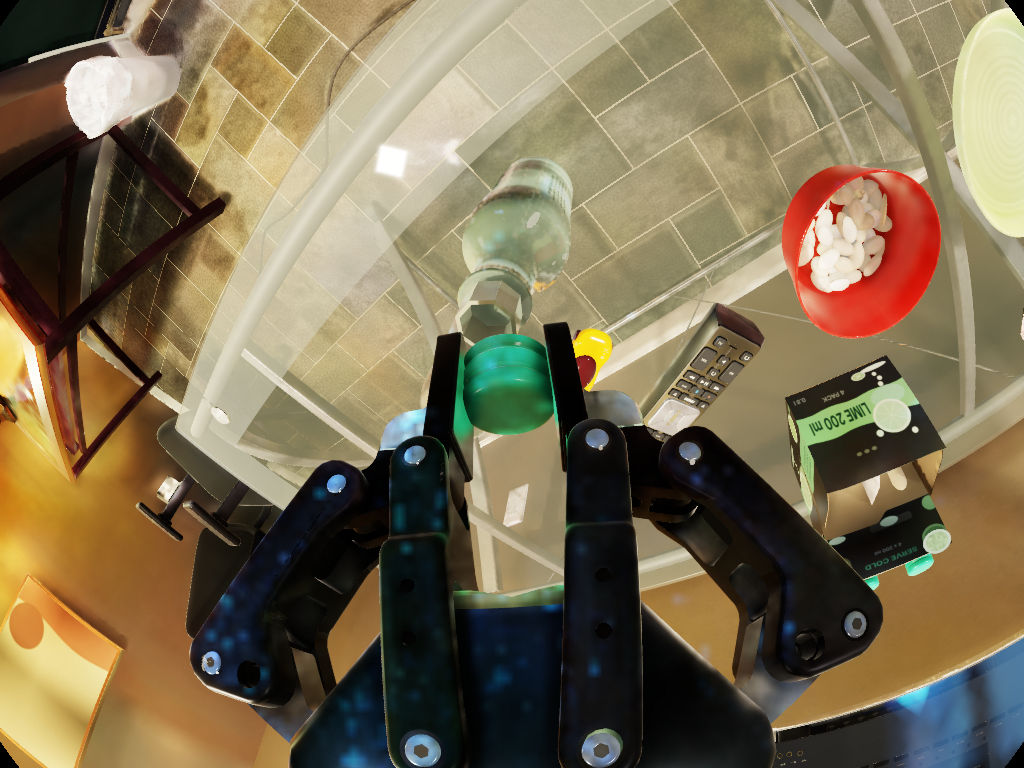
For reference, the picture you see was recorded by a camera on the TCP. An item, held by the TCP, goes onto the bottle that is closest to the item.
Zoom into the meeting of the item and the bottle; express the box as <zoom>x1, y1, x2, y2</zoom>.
<zoom>400, 270, 580, 450</zoom>
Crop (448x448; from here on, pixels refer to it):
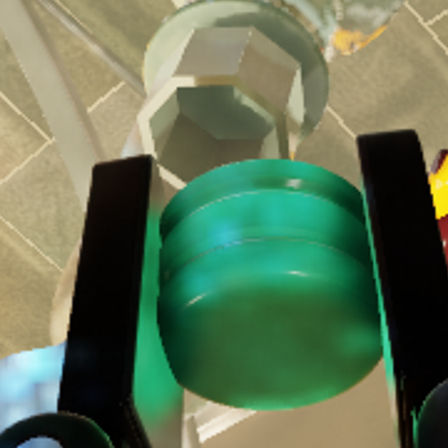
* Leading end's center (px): [266, 236]
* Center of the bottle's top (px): [214, 140]
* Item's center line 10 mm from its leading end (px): [269, 303]
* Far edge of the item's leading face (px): [241, 304]
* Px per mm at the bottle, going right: 7.8
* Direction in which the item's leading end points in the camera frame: [-0.04, -0.77, 0.64]
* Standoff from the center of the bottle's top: 16.2 mm
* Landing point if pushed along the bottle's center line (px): [286, 159]
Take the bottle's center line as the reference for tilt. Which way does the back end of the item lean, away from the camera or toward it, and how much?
Away from the camera, 6 degrees.
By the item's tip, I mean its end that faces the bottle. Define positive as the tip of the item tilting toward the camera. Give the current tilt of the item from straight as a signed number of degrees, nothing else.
6
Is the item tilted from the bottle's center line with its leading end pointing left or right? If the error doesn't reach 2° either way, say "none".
Left
